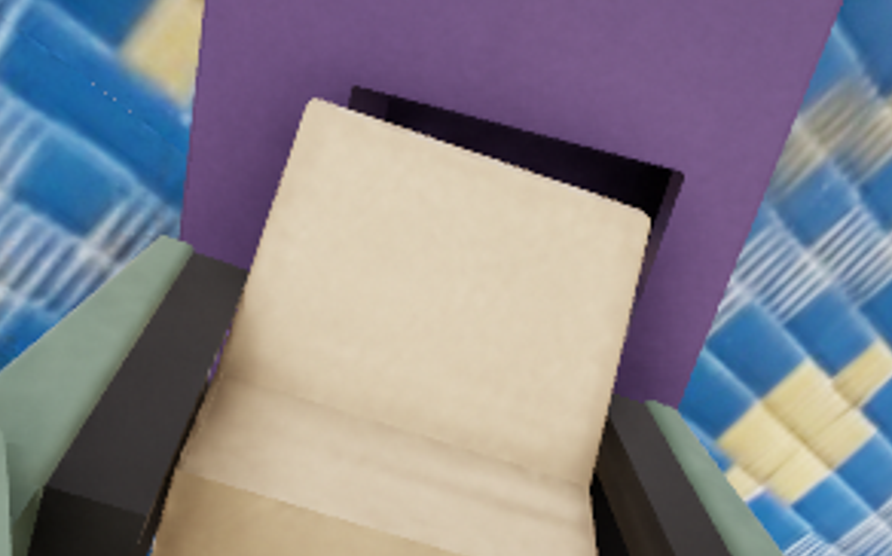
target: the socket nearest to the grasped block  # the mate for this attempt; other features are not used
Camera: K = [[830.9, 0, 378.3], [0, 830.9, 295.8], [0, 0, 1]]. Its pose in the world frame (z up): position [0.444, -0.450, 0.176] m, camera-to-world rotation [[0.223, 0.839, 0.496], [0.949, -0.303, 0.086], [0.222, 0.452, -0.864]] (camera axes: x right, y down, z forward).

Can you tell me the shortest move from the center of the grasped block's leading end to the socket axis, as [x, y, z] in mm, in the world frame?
[1.1, 3.3, 2.1]

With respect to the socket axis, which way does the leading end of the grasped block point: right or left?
Left

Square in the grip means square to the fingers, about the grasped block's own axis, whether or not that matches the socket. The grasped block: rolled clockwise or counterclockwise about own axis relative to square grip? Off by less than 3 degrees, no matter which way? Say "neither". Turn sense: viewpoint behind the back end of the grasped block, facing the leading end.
neither

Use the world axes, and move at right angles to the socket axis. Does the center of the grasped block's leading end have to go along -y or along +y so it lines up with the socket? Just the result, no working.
+y

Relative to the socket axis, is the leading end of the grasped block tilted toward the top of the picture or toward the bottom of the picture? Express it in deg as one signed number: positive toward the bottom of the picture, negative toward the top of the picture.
-1

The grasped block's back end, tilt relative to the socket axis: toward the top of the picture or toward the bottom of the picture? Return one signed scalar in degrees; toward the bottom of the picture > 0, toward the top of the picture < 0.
1

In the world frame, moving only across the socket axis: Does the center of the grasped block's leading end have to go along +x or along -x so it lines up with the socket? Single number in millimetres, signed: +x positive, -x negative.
1.1

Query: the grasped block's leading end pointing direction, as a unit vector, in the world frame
[0.16, 0.22, -0.96]

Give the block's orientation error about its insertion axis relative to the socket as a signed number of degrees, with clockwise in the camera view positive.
7°

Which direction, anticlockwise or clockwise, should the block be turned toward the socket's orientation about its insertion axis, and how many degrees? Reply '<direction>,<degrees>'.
anticlockwise,7

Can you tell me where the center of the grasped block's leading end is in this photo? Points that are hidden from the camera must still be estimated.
(421, 310)

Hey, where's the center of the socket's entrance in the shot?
(470, 282)

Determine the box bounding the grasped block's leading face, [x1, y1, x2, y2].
[220, 96, 645, 490]

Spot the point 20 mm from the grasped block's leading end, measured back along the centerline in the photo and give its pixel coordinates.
(423, 373)

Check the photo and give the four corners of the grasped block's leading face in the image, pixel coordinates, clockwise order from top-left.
(311, 96), (645, 211), (513, 490), (220, 399)

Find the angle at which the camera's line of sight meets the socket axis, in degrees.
22 degrees

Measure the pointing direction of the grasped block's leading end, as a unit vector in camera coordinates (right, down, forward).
[0.03, -0.37, 0.93]

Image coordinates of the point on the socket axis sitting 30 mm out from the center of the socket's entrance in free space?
(422, 357)

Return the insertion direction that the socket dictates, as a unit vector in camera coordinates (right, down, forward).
[0.30, -0.34, 0.89]

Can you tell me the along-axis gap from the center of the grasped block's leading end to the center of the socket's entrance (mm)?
15.5 mm

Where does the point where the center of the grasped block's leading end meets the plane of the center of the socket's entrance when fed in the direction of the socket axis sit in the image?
(446, 276)

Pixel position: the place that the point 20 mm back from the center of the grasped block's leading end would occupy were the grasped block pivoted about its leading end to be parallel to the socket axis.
(379, 367)
